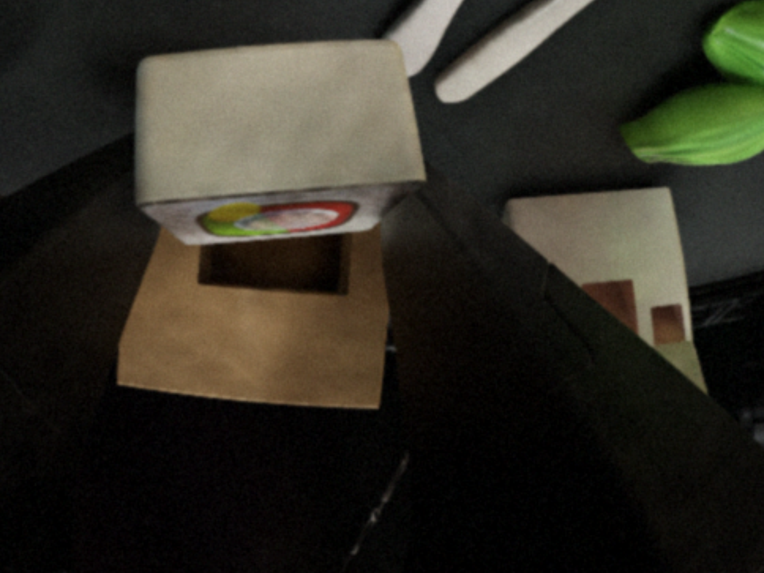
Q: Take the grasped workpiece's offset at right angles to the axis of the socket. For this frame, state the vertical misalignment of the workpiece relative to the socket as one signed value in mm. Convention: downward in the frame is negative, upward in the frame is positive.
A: +10.7 mm

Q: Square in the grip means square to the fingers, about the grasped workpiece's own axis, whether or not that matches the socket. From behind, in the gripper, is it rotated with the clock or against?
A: against

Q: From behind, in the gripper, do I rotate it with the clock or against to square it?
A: with

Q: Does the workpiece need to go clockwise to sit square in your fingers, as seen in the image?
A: Yes

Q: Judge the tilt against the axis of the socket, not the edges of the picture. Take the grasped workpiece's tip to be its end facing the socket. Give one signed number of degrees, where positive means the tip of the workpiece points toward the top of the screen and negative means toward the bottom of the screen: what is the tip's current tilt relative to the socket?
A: -5

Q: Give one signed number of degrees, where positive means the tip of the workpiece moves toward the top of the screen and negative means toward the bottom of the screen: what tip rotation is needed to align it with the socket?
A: 5

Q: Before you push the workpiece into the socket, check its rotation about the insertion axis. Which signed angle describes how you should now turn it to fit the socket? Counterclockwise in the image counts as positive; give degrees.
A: -9°

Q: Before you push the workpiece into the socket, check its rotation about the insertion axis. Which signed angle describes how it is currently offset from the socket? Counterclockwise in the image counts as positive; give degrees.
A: +9°

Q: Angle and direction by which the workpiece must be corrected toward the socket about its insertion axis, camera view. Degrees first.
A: 9° clockwise
